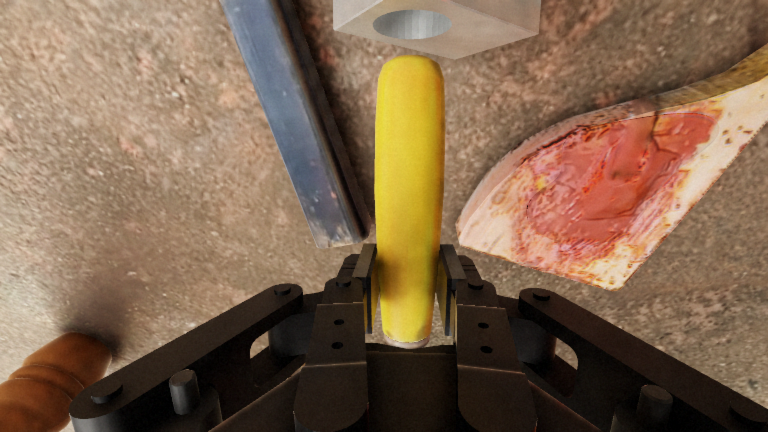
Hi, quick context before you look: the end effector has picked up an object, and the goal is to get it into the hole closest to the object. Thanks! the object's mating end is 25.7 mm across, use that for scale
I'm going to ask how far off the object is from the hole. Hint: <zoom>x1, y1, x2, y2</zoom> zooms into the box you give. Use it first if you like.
<zoom>220, 0, 540, 320</zoom>
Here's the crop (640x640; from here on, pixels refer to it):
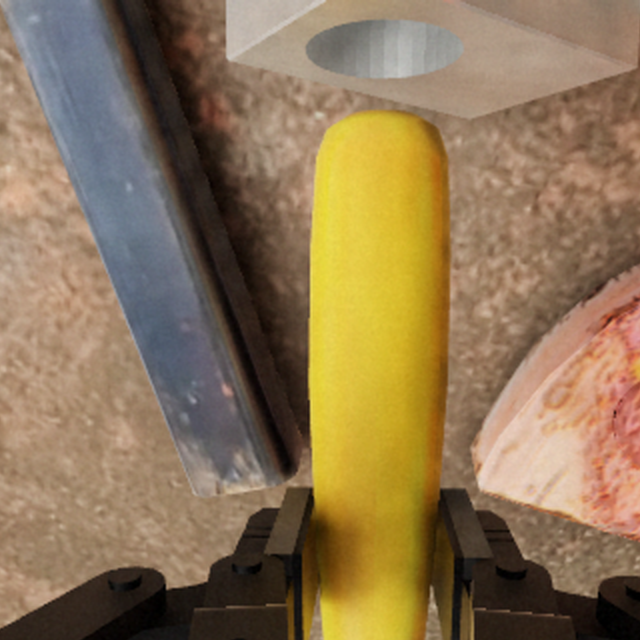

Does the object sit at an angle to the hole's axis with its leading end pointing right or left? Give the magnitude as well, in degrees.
0.4° left

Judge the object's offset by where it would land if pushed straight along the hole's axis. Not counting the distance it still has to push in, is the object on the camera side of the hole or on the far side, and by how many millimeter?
On the far side, 2 mm.

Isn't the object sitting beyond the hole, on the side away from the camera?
Yes

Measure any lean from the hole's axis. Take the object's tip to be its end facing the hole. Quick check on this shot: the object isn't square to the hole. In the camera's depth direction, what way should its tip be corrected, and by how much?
Away from the camera, 3.4°

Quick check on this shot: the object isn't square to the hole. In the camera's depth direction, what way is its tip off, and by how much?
Toward the camera, 3.4°

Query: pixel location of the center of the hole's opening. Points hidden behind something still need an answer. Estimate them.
(383, 52)

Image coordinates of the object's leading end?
(382, 115)

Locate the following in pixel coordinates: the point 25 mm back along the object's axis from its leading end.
(380, 253)

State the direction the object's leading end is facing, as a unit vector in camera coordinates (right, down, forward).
[0.00, -0.98, -0.21]

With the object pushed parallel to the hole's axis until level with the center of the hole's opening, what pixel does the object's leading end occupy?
(384, 56)
